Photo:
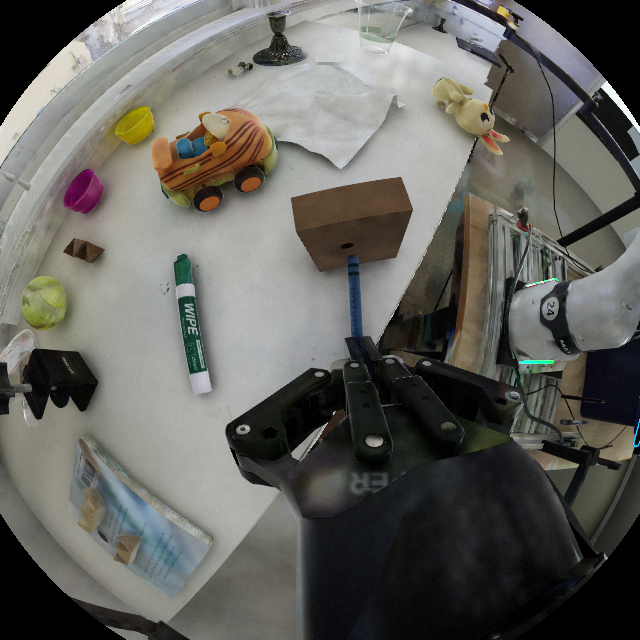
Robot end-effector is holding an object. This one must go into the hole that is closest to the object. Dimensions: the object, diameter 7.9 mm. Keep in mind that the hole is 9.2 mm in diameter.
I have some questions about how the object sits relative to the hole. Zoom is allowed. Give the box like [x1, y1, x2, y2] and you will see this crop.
[300, 220, 400, 320]
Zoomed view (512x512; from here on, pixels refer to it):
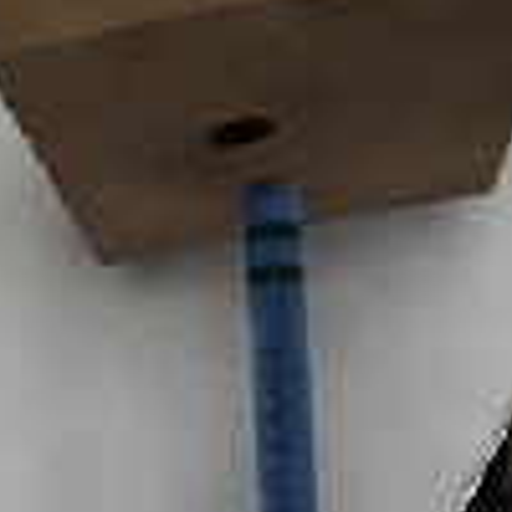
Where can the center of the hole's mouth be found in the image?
(241, 132)
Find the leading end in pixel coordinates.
(268, 184)
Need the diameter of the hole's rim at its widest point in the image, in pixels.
70
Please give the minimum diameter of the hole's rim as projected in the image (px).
26
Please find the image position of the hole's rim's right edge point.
(276, 125)
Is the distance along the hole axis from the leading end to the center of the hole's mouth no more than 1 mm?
No
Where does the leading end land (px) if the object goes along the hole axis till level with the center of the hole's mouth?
(261, 150)
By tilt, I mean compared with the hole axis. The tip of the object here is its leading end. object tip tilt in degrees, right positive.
8
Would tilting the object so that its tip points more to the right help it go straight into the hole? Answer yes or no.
no
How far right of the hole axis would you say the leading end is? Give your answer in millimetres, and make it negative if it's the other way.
2.1
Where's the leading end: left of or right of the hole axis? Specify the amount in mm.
2.1 mm right
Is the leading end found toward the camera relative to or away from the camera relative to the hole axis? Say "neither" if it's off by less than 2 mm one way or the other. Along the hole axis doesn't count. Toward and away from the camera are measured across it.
Away
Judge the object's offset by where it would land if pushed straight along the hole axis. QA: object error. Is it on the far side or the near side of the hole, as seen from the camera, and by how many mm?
Far side, 7.8 mm
